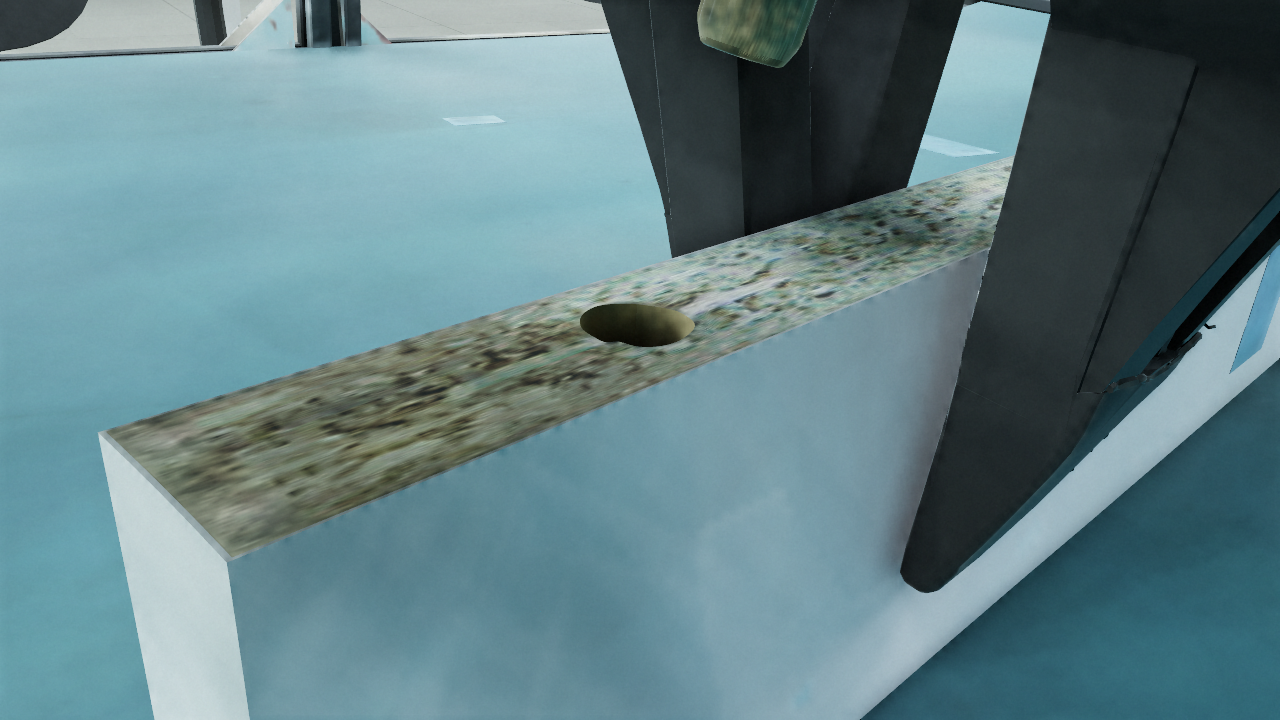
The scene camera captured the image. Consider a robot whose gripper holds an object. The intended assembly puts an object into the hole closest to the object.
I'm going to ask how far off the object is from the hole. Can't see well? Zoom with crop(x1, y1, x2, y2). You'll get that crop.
crop(500, 0, 960, 460)
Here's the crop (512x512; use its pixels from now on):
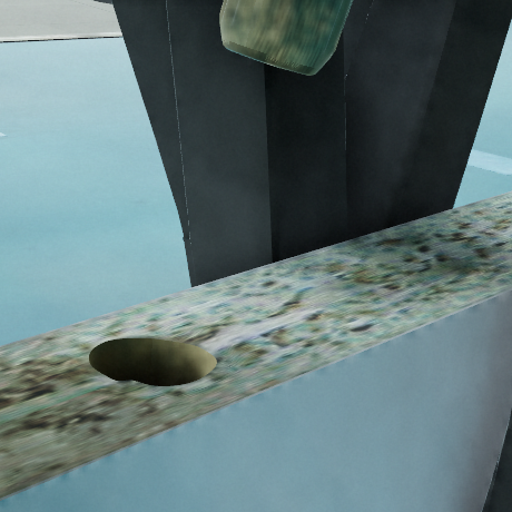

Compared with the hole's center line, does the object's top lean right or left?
Right

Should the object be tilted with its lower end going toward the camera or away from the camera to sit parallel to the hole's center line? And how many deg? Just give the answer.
7° away

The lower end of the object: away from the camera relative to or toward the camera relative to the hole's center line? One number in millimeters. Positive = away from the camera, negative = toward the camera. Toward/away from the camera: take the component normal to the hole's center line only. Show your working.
Lower end at (268, 63), hole at (153, 360)
Gap along the axis ≈ 18.4 mm
Pushed straight in, it lands at (240, 331)
Its miss has a component of 36.5 px away from the camera
Scale that way ≈ 5.82 px/mm
Offset = 36.5 / 5.82 = 6.3 mm
Answer: 6.3
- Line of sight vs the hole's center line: 66°
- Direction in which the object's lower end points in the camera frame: [-0.29, 0.90, 0.33]
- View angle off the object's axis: 87°
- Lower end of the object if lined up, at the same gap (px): (173, 75)
